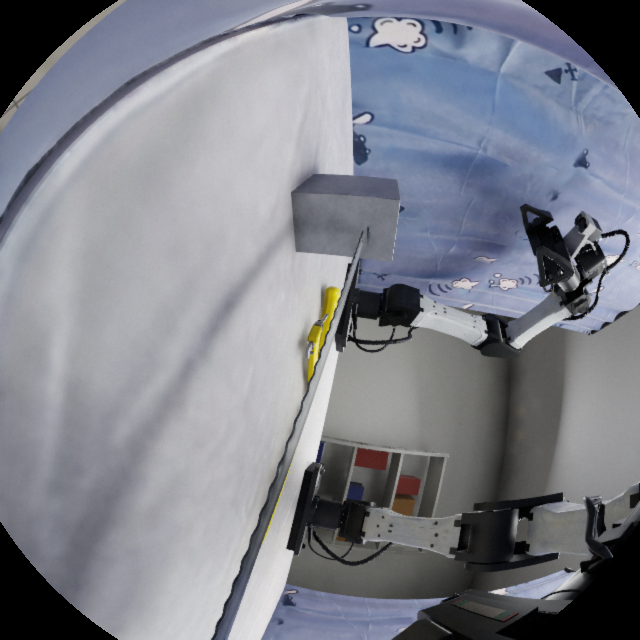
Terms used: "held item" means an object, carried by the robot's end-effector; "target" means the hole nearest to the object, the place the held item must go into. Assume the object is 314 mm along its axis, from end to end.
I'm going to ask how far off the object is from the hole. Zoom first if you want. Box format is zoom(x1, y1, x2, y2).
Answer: zoom(310, 180, 410, 280)
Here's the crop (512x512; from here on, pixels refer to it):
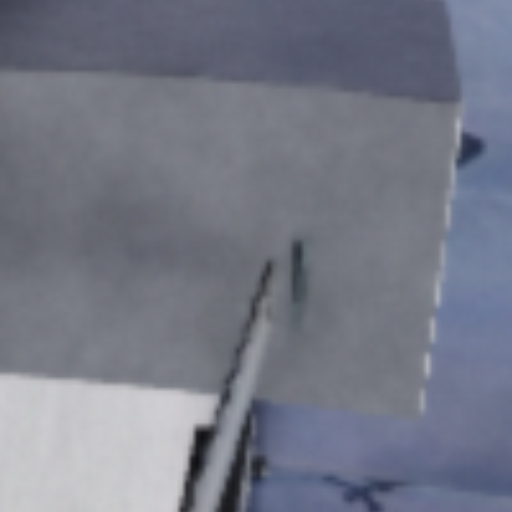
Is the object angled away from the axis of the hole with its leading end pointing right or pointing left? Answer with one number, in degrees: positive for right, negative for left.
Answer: 2
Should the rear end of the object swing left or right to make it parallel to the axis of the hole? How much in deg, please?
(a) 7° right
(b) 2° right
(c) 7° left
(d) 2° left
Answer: b
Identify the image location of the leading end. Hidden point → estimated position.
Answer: (274, 284)
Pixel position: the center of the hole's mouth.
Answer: (297, 284)
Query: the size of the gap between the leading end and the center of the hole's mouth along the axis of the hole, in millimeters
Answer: 2.1 mm
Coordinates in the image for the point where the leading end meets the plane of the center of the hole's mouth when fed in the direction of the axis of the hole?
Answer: (276, 277)
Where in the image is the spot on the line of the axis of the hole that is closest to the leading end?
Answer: (296, 291)
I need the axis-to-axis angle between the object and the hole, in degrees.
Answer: 2°
